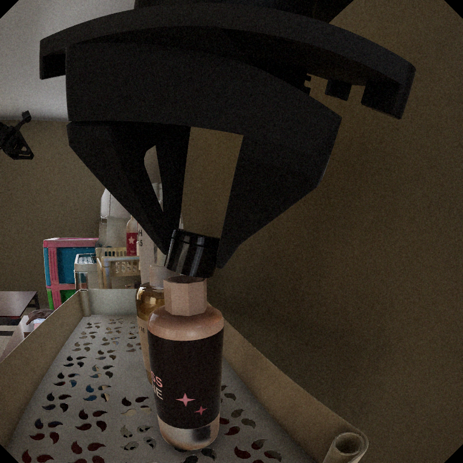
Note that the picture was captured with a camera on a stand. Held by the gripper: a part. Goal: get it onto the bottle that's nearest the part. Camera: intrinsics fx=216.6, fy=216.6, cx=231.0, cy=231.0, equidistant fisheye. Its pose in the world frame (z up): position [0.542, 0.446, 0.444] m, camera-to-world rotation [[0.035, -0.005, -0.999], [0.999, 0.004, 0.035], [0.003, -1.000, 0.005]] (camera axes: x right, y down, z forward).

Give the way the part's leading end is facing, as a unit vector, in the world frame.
[0.00, -0.22, -0.98]

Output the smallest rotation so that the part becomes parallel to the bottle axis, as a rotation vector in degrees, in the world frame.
[13, 0, 0]

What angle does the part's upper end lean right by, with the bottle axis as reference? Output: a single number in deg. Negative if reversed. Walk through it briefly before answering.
Leading end at (189, 269)
10 mm back along its center line: (193, 251)
If it were straight, that would be at (188, 250)
The difference has a component of 4.2 px right
At about 1.96 px/mm, that's 4.2 / 1.96 = 2.1 mm
Its upper end leans asin(2.1 / 10) = 12° that way, so its leading end points left
=> 12

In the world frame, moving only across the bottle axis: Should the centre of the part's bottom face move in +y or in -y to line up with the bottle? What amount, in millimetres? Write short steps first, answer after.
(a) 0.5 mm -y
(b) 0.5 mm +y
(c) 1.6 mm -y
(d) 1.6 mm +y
Move right ≈ -2.2 mm, along [-0.17, 0.99, 0.00]
Move away from the camera ≈ -3.4 mm, along [-0.99, -0.17, 0.00]
y: -2.2 × 0.99 + -3.4 × -0.17 = -1.6 mm
=> c

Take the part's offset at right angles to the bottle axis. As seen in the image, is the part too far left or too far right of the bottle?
Too far right

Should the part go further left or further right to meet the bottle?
left

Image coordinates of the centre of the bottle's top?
(185, 278)

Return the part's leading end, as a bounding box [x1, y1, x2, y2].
[163, 262, 214, 277]

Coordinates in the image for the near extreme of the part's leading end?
(189, 276)

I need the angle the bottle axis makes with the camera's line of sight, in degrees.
78

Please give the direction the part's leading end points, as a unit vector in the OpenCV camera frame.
[-0.22, 0.98, -0.01]

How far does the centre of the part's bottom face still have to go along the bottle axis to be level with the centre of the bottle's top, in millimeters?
3.9 mm

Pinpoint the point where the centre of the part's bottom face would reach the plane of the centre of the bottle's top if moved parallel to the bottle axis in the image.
(189, 277)
